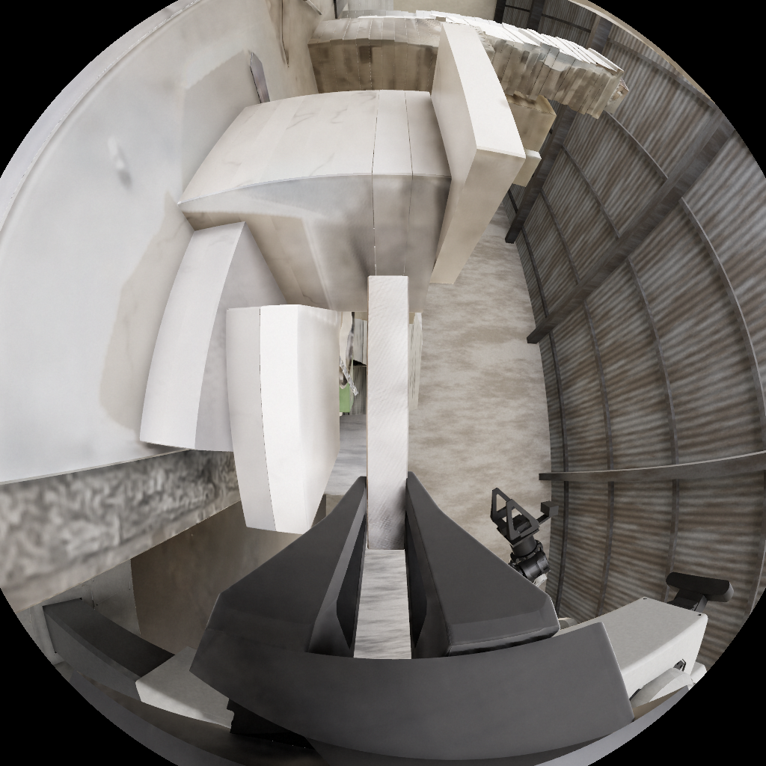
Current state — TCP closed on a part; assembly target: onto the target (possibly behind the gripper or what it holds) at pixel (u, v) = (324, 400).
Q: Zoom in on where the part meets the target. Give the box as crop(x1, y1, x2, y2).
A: crop(80, 200, 520, 640)
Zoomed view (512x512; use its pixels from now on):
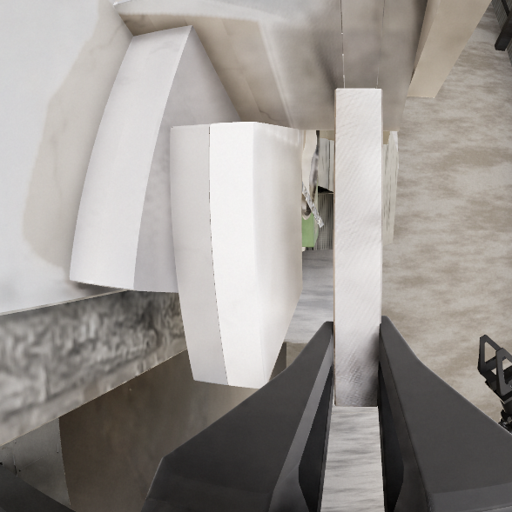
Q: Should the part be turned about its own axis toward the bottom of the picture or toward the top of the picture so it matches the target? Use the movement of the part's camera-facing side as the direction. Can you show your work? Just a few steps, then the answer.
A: Across its leading end, its midline runs from (342, 347) to (343, 126)
Matched to the target, that would run from (343, 339) to (342, 123)
So it's rolled about 10° toward the top of the picture
Answer: down
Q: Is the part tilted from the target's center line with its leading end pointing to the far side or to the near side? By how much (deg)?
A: 1° to the far side
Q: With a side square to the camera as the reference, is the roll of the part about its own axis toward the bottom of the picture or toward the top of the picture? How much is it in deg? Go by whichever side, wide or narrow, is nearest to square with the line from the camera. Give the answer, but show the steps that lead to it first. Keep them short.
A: Across its leading end, its midline runs from (342, 347) to (343, 126)
Square to the camera, that would run from (341, 351) to (343, 129)
So it's rolled about 6° toward the bottom of the picture
Answer: 6° down
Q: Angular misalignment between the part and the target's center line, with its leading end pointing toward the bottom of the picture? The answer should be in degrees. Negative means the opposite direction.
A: 0
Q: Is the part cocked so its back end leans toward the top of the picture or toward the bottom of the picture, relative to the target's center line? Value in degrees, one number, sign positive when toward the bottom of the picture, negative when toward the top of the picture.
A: 0
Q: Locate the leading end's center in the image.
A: (342, 240)
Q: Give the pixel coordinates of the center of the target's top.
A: (285, 232)
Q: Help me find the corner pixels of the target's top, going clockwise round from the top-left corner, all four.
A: (249, 113), (301, 129), (303, 288), (266, 390)
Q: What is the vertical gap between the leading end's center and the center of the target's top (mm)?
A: 26.8
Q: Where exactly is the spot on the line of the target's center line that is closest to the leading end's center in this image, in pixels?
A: (343, 234)
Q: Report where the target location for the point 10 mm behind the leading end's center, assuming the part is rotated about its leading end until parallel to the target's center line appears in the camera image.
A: (365, 240)
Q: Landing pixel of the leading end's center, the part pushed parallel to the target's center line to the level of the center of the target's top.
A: (281, 238)
